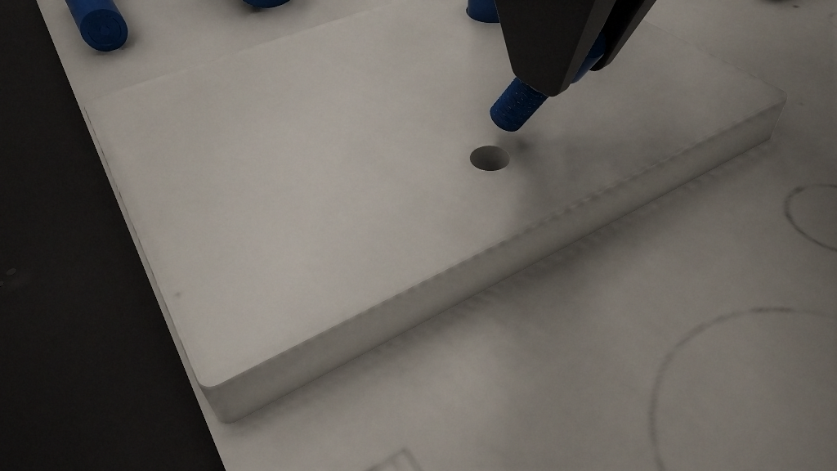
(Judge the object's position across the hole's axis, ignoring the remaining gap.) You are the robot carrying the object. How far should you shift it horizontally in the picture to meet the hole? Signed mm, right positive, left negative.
-3 mm
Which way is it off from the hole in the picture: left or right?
Right
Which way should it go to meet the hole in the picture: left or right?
Left
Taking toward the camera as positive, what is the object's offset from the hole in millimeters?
-8 mm
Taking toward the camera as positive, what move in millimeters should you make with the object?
8 mm
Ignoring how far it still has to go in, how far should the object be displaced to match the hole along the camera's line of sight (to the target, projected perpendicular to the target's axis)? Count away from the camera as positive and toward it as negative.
-8 mm
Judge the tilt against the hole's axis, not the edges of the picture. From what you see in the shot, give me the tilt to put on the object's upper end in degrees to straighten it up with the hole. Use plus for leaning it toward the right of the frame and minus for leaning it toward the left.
-28°
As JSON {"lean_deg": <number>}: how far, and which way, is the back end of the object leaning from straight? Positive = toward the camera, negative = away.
{"lean_deg": 13}
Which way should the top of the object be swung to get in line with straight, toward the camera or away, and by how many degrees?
Away from the camera, 13°
